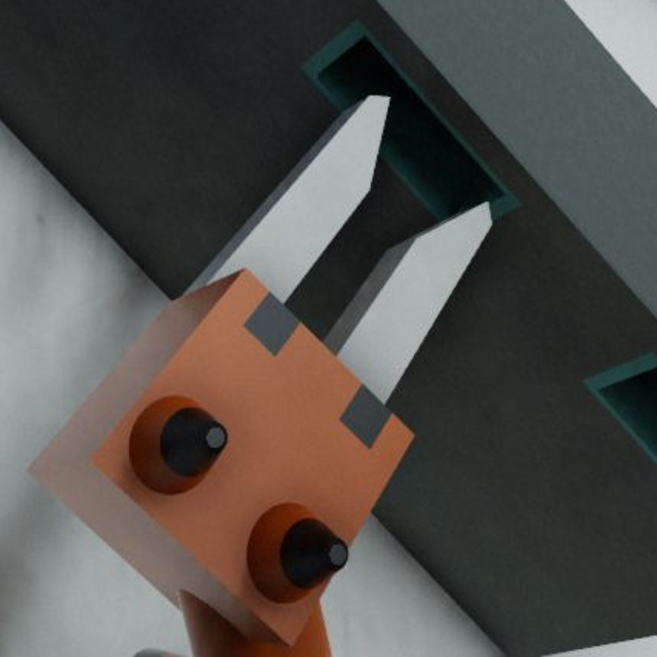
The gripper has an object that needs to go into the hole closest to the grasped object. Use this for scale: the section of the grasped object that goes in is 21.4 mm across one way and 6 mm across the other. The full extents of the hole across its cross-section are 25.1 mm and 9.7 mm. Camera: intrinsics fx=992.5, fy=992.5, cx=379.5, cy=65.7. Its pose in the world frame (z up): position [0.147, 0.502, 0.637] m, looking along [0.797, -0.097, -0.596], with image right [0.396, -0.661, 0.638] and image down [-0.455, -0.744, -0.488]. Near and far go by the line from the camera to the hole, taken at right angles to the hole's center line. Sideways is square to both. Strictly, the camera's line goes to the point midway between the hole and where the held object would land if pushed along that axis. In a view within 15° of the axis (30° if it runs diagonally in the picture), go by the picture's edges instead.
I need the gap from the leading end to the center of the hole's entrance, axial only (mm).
1
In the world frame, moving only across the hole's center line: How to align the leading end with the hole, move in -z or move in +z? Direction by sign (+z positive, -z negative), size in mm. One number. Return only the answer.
-1
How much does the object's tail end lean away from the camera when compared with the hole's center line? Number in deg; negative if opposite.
14
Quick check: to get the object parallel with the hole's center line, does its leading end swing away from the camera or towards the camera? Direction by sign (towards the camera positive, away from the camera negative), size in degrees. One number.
-14
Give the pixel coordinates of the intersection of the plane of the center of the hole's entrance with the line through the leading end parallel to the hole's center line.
(428, 151)
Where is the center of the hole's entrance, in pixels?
(409, 134)
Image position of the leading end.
(425, 156)
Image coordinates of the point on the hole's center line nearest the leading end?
(405, 139)
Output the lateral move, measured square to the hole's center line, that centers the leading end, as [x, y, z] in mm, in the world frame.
[0.0, 3.0, -0.5]
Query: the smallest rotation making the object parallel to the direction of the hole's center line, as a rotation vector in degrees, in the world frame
[0, 14, -3]
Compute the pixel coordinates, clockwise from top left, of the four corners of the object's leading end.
(354, 104), (381, 87), (496, 209), (465, 221)
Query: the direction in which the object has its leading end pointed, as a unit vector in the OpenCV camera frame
[0.50, -0.59, 0.63]
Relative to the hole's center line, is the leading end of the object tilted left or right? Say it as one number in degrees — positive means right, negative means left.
1
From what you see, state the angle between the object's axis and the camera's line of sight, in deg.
54
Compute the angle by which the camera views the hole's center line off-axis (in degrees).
39
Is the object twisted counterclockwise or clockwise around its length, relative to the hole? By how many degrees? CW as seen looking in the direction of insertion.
1° clockwise
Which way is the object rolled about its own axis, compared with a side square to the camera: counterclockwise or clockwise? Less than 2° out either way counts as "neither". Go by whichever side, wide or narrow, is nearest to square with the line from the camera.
Clockwise
